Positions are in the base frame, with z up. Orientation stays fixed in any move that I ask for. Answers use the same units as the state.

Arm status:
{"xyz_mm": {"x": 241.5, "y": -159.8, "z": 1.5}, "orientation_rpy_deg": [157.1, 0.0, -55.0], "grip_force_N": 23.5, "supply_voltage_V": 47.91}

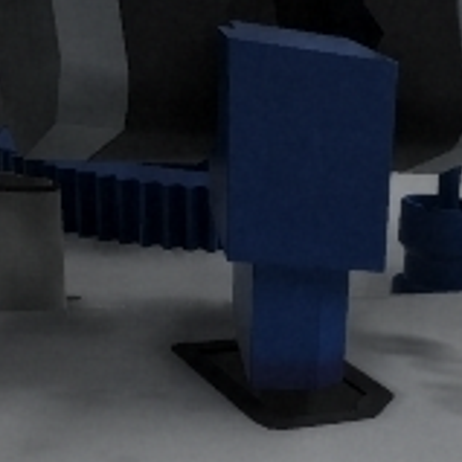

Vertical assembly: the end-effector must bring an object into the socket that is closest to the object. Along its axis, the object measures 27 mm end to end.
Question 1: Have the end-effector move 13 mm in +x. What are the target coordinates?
{"x": 254.5, "y": -159.8, "z": 1.5}
